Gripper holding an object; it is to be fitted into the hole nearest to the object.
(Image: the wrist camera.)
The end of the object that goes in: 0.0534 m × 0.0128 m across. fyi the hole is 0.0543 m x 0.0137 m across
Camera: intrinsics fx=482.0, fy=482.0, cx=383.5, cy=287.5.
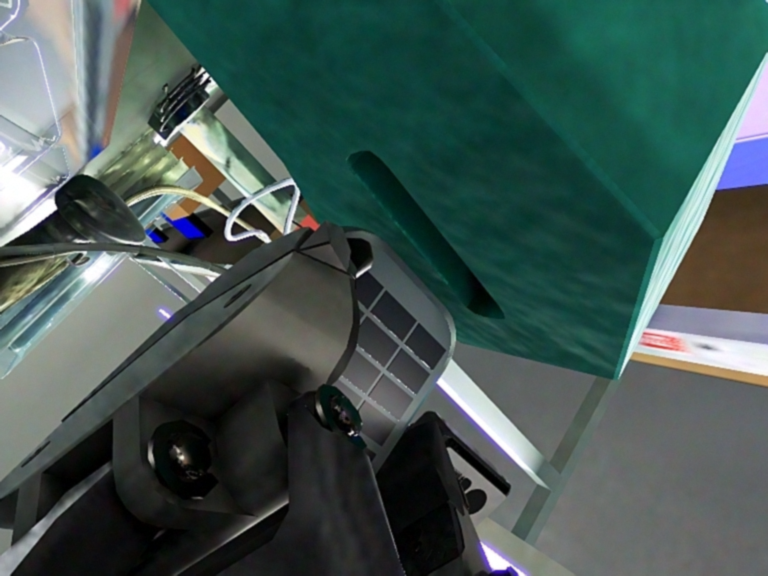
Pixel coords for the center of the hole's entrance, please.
x=430, y=244
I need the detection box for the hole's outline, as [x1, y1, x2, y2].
[339, 146, 511, 321]
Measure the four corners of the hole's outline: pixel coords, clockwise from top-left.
x=339, y=158, x=371, y=146, x=511, y=321, x=472, y=314
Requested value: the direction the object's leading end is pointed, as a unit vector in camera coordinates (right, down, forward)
[0.58, -0.78, 0.24]
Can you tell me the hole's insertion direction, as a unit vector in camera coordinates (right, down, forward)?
[0.58, -0.75, 0.31]
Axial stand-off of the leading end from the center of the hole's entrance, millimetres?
2 mm
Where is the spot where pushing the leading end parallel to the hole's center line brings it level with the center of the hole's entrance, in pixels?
x=412, y=268
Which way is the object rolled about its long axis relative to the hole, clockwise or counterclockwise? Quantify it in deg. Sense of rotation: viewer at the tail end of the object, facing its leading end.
5 degrees clockwise
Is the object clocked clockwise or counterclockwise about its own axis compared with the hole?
Clockwise
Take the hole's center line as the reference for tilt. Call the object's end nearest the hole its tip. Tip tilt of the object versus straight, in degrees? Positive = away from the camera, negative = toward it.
-4°
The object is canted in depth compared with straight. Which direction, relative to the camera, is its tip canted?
Toward the camera
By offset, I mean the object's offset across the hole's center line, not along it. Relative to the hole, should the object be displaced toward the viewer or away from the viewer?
Toward the viewer
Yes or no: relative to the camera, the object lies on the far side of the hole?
Yes
